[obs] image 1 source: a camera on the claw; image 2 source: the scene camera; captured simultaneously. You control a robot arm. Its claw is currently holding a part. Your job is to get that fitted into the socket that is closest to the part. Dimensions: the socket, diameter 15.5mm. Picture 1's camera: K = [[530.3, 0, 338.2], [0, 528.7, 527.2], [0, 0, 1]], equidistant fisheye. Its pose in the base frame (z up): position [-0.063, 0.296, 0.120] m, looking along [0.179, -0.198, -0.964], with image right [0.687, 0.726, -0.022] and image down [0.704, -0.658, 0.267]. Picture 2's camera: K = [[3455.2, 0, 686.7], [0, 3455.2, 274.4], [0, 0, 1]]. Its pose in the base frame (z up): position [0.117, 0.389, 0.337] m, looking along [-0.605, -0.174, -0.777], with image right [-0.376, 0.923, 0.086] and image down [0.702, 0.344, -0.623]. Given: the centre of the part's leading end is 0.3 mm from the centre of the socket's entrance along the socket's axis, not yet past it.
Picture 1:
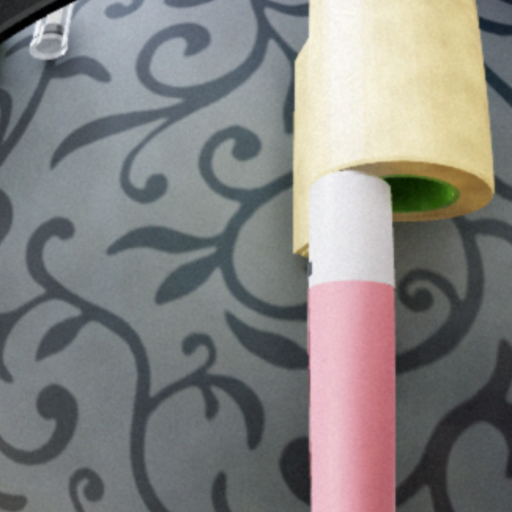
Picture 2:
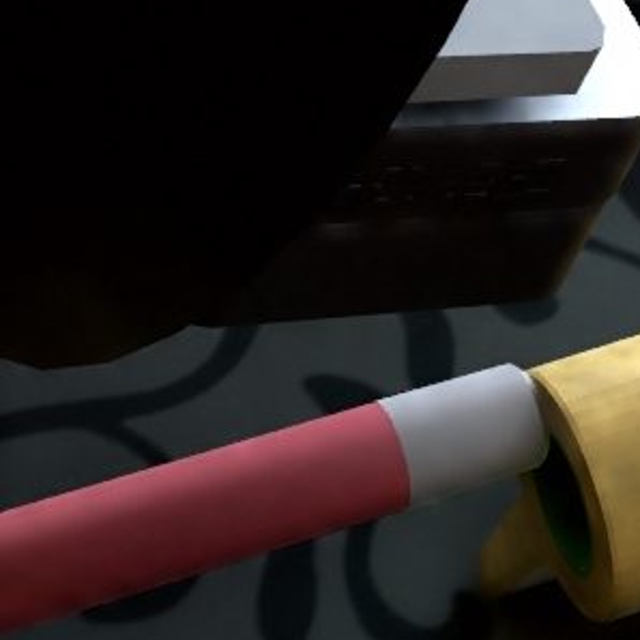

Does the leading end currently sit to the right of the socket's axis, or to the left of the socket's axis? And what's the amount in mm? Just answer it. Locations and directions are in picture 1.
left, 7.3 mm

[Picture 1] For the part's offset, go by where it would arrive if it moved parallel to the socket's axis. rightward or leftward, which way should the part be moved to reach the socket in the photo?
rightward

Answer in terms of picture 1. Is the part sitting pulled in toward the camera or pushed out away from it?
Pulled in toward the camera, 6.0 mm.

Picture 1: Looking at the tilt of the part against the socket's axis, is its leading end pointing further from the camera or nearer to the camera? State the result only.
further

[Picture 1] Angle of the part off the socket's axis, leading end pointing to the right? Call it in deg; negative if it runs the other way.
0

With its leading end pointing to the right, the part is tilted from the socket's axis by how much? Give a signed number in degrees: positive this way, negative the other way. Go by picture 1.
0
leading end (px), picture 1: (350, 183)
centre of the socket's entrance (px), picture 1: (401, 195)
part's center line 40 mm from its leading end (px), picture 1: (353, 463)
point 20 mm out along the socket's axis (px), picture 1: (403, 321)
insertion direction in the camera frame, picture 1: [-0.01, -0.96, -0.27]
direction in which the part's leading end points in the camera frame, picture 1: [-0.01, -0.97, -0.24]
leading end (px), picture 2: (531, 412)
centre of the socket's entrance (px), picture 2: (560, 498)
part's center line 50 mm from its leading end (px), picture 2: (71, 552)
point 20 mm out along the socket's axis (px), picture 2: (381, 556)
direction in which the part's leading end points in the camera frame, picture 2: [0.90, -0.26, 0.35]
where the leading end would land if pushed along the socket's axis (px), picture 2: (534, 411)
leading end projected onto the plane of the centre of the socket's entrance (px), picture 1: (350, 181)
